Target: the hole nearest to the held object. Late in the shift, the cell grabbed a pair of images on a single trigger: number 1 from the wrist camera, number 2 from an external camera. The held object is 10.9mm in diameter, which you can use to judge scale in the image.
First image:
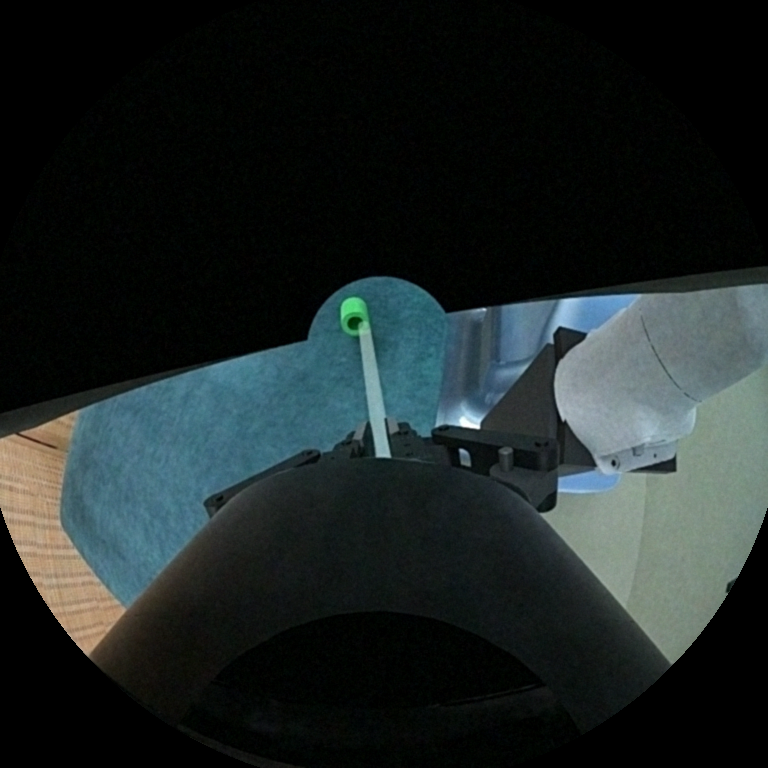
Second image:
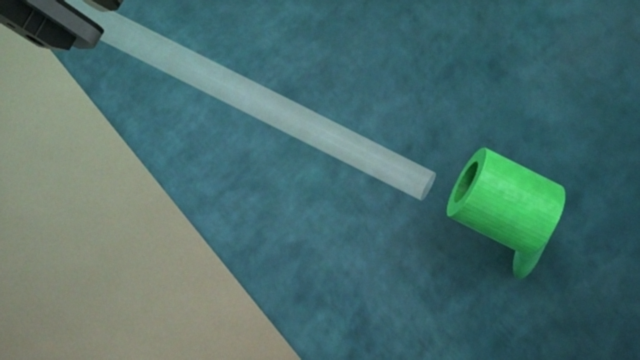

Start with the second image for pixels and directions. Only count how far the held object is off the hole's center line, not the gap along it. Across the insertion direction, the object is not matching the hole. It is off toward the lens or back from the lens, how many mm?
Toward the lens, 5.1 mm.
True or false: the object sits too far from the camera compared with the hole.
False
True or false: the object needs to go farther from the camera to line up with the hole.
True
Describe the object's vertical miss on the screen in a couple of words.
Too far down
